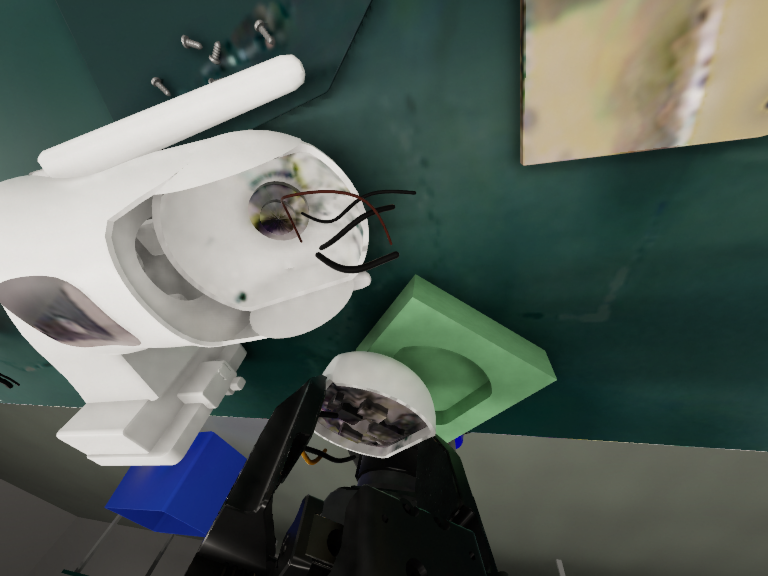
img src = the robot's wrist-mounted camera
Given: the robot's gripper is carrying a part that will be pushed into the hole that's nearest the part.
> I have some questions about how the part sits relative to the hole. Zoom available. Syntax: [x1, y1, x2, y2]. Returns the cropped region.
[220, 166, 630, 576]
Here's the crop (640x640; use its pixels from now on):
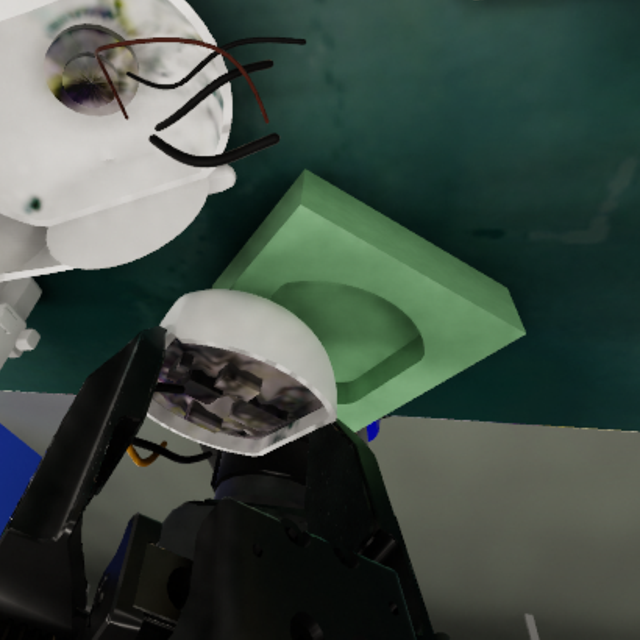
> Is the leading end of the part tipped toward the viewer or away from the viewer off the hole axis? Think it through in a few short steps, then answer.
If it were straight, the part would be seen about 54° from end-on
It's seen about 59° from end-on
Its rear end leans 59 - 54 = 5° away from the viewer, so its leading end points toward the viewer
Answer: Toward
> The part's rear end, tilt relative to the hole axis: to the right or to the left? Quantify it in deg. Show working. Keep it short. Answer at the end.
Leading end at (241, 336)
50 mm back along its center line: (204, 472)
If it were straight, that would be at (211, 469)
The difference has a component of 8.0 px to the left
At about 3.13 px/mm, that's 8.0 / 3.13 = 2.6 mm
Its rear end leans asin(2.6 / 50) = 3° that way, so its leading end points to the right
Answer: 3 degrees left
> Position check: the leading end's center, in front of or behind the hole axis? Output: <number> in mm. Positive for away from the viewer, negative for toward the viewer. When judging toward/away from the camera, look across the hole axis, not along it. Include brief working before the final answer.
Leading end at (241, 336), hole at (321, 349)
Gap along the axis ≈ 5.9 mm
Pushed straight in, it lands at (244, 324)
Its miss has a component of 12.2 px toward the viewer
Scale that way ≈ 1.49 px/mm
Offset = 12.2 / 1.49 = 8.2 mm
Answer: -8.2
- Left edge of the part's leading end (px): (169, 320)
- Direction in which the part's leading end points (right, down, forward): [0.21, -0.62, 0.76]
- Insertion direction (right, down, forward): [0.16, -0.56, 0.81]
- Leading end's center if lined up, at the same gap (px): (321, 362)
